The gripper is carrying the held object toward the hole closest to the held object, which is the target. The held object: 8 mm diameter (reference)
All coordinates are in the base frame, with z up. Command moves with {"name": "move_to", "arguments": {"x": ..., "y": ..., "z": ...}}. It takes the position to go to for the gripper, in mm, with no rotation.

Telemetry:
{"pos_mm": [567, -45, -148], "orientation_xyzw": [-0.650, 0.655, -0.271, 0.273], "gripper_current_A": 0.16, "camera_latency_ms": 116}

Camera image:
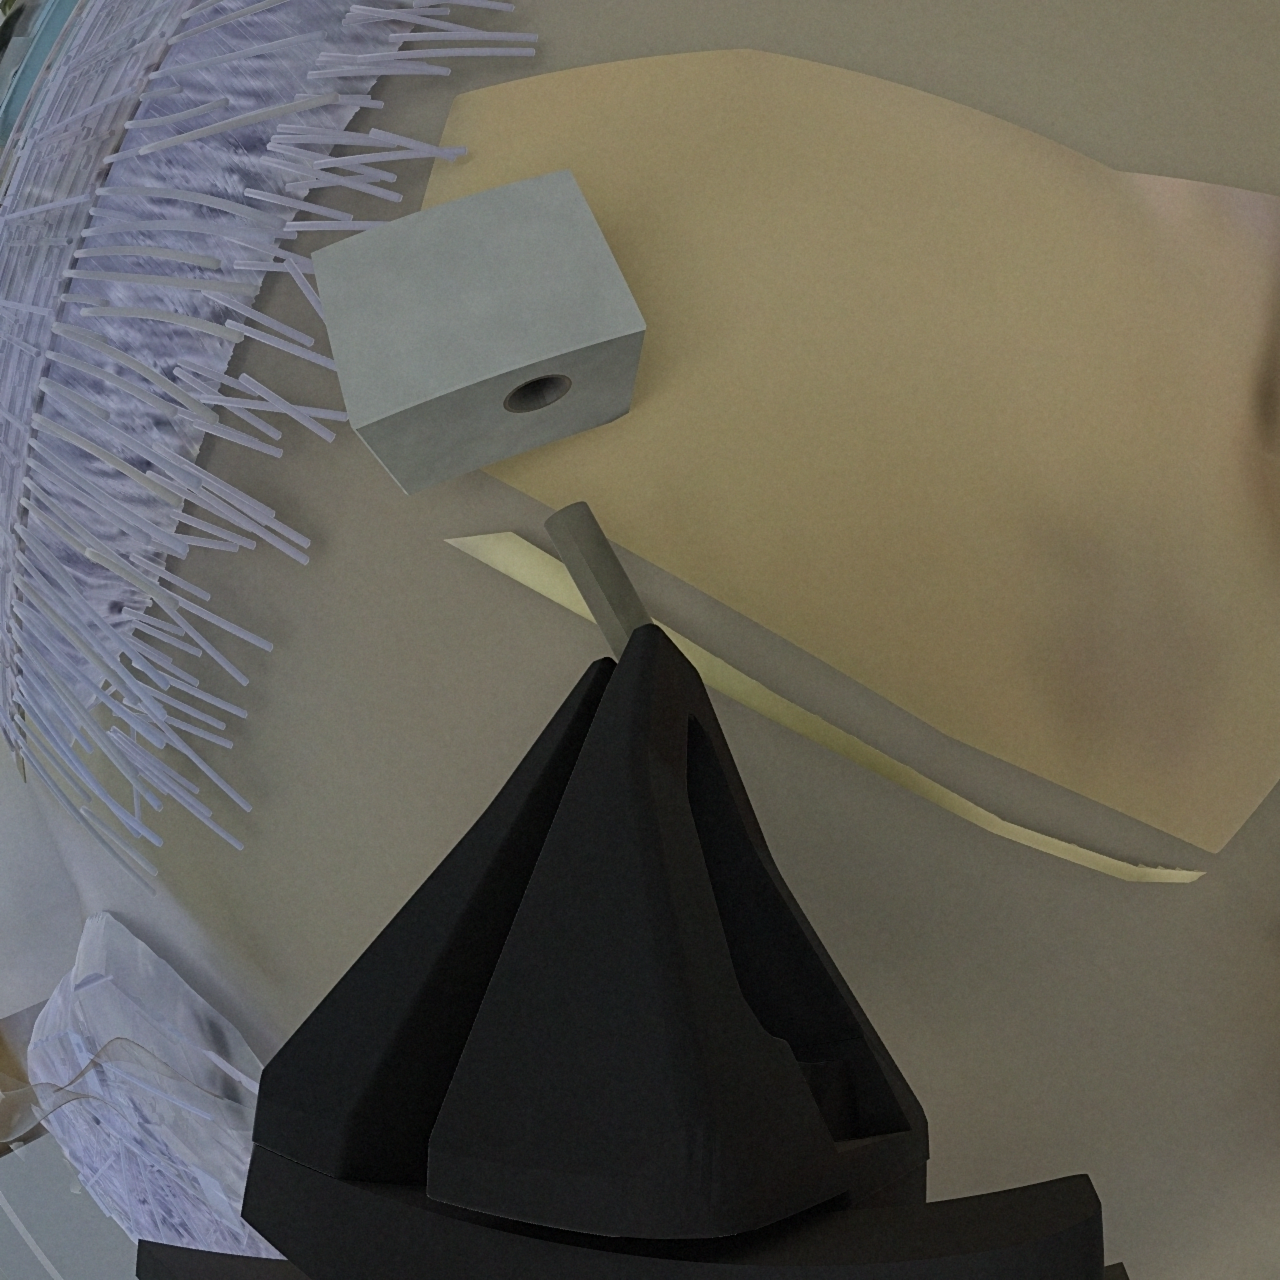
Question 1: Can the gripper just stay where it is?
{"name": "move_to", "arguments": {"x": 567, "y": -45, "z": -148}}

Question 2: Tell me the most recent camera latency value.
116 ms
